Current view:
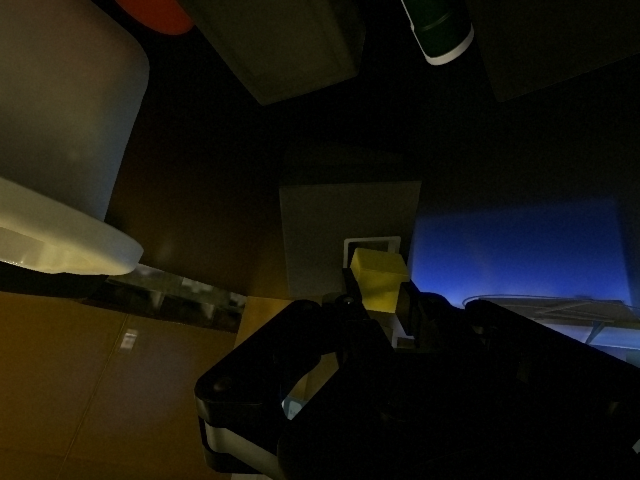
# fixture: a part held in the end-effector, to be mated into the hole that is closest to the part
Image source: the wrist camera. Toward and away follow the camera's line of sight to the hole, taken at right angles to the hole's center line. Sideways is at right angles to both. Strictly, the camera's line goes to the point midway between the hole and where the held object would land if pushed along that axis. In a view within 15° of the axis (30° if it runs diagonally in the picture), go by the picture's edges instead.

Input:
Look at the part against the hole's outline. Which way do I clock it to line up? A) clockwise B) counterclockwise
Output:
B
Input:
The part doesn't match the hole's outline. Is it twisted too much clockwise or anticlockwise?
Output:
clockwise
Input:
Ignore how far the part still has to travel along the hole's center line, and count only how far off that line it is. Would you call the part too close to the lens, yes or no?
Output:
No
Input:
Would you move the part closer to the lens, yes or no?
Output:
Yes
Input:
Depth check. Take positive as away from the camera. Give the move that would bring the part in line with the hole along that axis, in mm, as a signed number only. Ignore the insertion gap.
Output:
-3
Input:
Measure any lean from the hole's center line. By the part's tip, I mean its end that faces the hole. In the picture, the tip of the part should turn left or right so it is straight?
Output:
left
